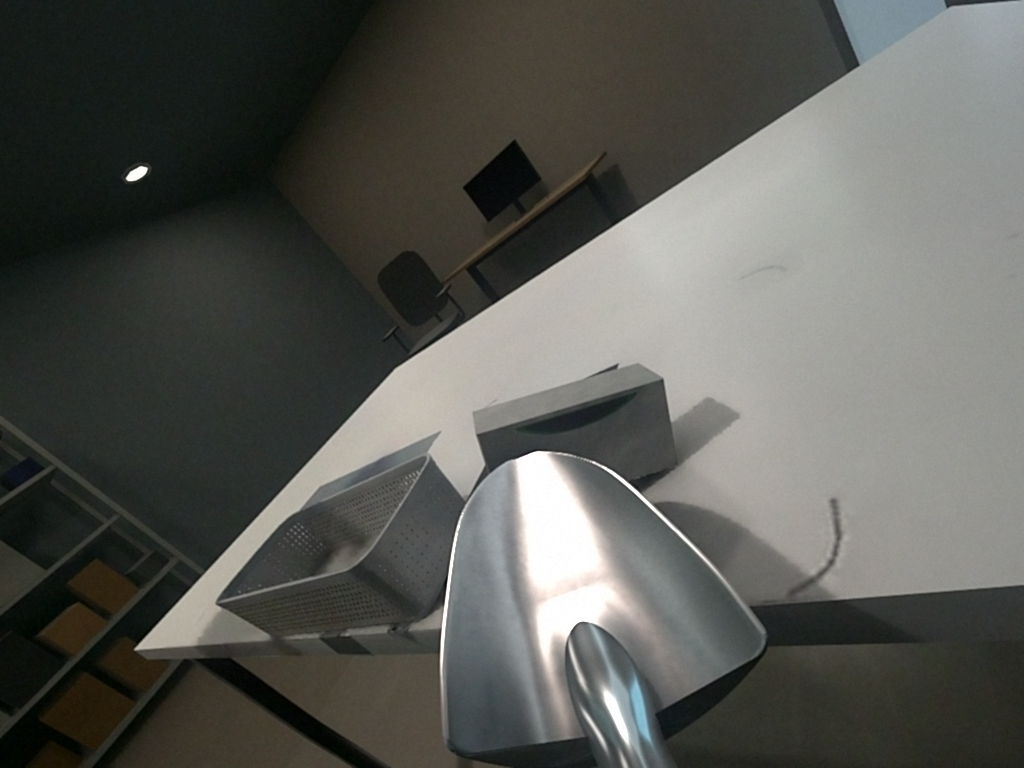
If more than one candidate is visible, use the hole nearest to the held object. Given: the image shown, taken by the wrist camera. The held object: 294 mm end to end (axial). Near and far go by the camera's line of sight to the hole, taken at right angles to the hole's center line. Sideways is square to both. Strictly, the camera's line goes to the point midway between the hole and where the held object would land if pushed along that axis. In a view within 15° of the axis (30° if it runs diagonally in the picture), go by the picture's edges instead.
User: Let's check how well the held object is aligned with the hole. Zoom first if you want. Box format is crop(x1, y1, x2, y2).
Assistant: crop(170, 208, 730, 768)
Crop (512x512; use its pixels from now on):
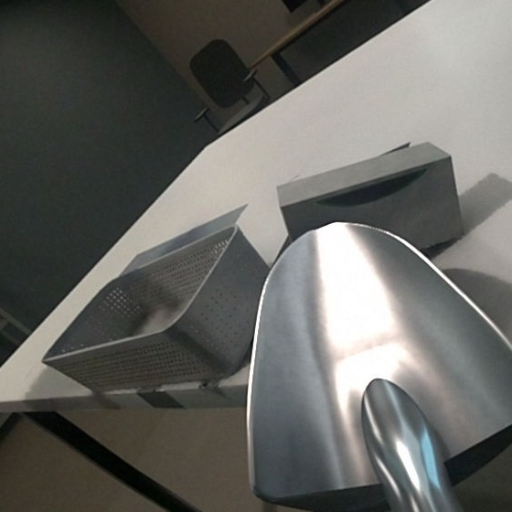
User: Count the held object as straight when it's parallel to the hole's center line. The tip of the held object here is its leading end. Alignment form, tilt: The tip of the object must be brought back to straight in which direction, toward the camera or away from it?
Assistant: The tip must be brought back 1.7° away from the camera.
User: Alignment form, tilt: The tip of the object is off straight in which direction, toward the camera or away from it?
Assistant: The tip is off straight by 1.7° toward the camera.
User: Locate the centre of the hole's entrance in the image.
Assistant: (373, 192)
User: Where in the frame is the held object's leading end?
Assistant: (321, 227)
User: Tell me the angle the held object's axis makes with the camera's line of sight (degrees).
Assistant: 28.4°
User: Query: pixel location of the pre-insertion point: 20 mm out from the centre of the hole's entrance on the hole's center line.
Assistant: (384, 206)
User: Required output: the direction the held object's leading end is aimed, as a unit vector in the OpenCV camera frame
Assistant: [-0.15, -0.30, 0.94]
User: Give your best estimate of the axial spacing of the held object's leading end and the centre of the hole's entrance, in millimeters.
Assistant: 13.6 mm
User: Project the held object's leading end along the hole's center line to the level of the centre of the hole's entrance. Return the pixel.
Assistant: (317, 217)
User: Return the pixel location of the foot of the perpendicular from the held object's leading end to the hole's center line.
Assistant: (380, 201)
